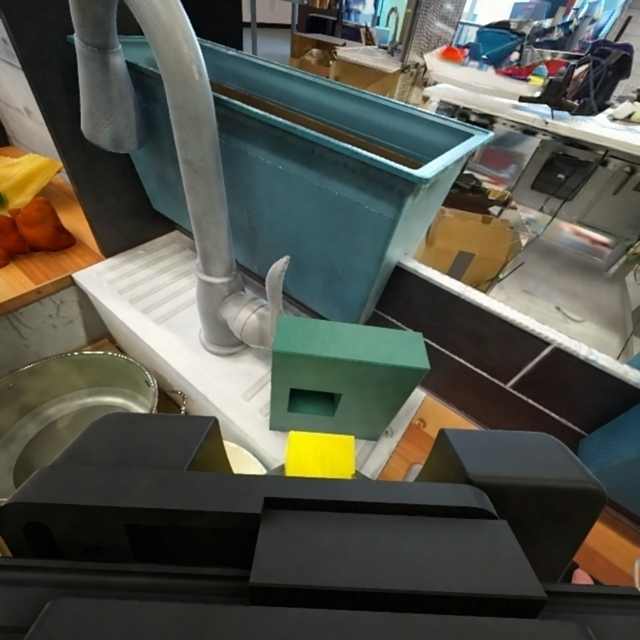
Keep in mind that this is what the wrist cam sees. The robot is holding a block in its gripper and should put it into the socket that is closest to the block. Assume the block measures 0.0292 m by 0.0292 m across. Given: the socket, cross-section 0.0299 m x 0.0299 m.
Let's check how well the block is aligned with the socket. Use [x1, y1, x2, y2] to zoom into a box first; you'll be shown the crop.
[230, 320, 420, 510]
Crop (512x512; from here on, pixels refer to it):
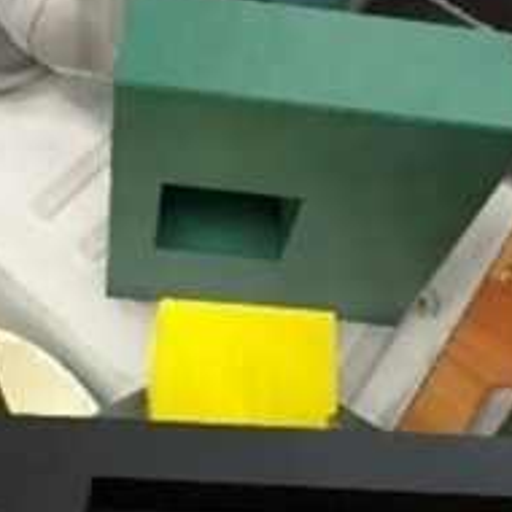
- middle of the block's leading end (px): (236, 325)
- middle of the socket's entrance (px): (224, 224)
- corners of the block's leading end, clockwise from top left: (160, 297), (335, 312), (299, 348), (149, 337)
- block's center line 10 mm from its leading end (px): (233, 386)
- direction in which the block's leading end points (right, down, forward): [0.04, -0.82, 0.57]
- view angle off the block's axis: 77°
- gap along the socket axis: 29.7 mm
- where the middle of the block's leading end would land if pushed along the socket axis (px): (243, 179)
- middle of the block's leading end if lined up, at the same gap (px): (215, 363)
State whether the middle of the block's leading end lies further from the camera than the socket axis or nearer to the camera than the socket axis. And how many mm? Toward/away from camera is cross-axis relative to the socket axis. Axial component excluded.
19.6 mm nearer
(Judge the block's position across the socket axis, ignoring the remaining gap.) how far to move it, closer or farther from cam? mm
farther, 19.6 mm
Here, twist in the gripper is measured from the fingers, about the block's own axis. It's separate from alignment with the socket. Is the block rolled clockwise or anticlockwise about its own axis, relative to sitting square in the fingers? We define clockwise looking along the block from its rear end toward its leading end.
clockwise
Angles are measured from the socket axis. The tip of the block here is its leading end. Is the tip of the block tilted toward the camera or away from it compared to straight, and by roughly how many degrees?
Toward the camera, 9°
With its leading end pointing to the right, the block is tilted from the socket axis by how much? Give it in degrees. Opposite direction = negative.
-1
